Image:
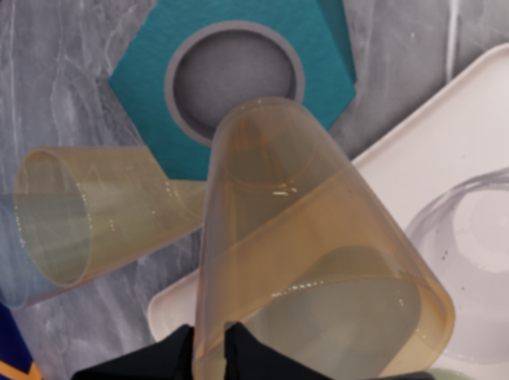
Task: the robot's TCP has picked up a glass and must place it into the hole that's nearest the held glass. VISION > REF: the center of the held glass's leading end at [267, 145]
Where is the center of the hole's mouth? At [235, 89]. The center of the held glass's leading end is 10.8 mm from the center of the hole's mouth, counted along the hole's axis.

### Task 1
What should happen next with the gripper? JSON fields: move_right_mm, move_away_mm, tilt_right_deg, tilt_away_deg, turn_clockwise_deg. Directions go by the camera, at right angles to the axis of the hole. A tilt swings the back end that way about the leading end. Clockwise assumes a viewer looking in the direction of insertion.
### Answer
{"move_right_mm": -9.9, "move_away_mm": -31.9, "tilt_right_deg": -1, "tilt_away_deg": -2, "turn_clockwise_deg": 0}
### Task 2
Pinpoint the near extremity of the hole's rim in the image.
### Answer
[221, 30]
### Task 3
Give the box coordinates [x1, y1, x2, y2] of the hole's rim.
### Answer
[172, 29, 296, 143]
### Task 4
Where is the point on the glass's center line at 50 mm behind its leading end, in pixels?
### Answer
[283, 199]
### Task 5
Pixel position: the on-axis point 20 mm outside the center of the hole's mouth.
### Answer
[237, 104]
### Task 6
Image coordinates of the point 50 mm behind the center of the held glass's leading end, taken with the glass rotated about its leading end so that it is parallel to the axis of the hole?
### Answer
[281, 197]
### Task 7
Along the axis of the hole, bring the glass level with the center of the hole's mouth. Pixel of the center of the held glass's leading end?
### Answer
[264, 135]
